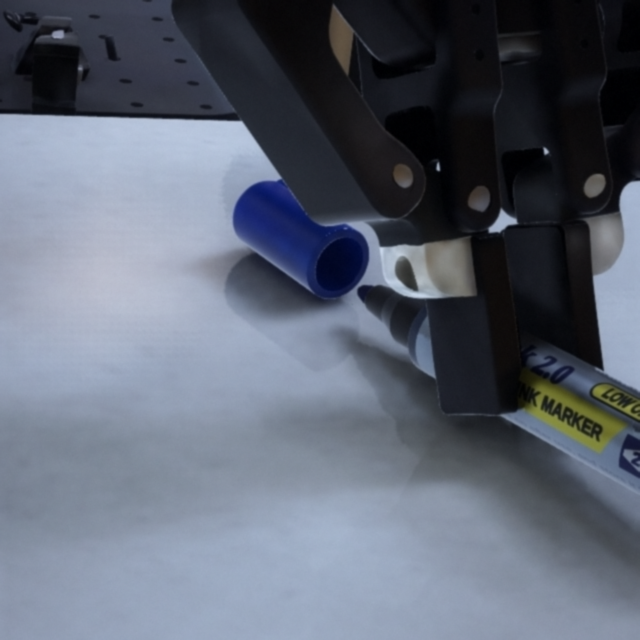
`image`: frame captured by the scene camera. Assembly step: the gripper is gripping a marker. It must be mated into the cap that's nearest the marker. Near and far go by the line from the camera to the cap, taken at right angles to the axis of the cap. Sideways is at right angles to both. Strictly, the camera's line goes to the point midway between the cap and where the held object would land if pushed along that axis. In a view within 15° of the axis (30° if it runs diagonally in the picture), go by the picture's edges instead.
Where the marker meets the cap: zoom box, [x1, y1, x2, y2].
[260, 170, 440, 350]
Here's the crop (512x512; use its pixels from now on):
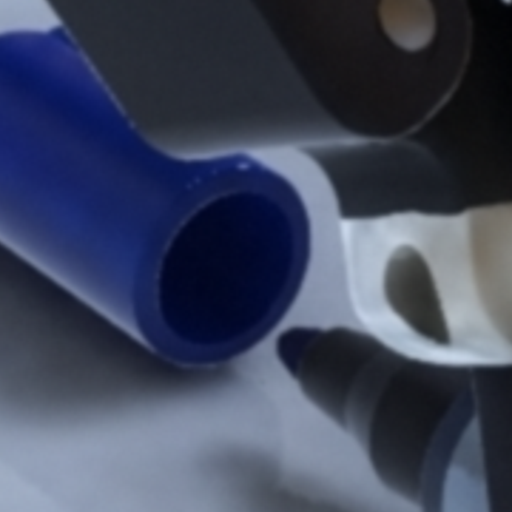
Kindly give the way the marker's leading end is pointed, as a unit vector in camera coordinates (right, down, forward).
[-0.56, -0.32, 0.76]
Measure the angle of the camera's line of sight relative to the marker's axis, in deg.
40.9°
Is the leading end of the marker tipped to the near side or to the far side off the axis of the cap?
Far side
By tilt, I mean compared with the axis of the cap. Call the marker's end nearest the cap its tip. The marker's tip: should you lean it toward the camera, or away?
toward
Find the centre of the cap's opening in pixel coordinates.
(225, 268)
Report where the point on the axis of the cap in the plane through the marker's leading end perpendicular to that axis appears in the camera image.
(290, 311)
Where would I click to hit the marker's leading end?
(282, 339)
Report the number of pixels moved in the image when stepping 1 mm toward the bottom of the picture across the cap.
12.2
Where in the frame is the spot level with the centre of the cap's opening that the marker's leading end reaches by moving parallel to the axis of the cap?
(217, 296)
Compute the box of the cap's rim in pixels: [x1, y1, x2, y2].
[156, 190, 293, 345]
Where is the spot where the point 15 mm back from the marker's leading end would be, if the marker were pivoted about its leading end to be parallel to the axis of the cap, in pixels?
(391, 413)
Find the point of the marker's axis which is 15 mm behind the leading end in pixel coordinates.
(391, 399)
